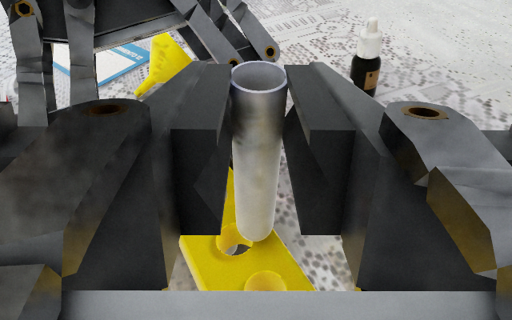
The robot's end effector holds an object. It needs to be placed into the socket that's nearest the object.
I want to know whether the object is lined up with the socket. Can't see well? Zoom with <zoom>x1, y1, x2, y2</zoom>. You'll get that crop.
<zoom>140, 90, 330, 280</zoom>
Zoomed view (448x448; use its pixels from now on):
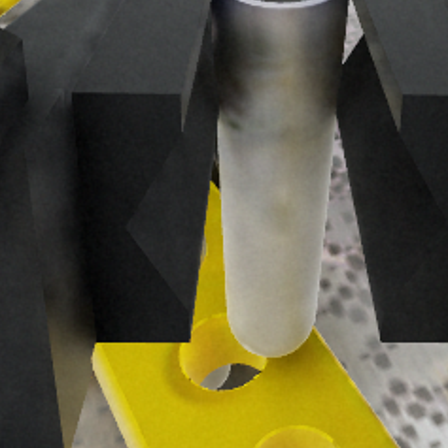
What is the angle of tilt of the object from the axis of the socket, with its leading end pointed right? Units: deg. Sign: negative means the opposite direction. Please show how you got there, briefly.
Leading end at [270, 330]
50 mm back along its center line: [276, 129]
If it were straight, that would be at [243, 131]
The difference has a component of 33.0 px right
At about 7.12 px/mm, that's 33.0 / 7.12 = 4.6 mm
Its rear end leans asin(4.6 / 50) = 5° that way, so its leading end points left
Final answer: -5
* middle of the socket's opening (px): [224, 350]
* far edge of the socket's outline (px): [218, 315]
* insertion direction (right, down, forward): [0.07, 0.70, 0.71]
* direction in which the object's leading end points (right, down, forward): [-0.02, 0.71, 0.71]
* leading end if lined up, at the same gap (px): [221, 338]
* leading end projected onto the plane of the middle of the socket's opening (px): [272, 342]
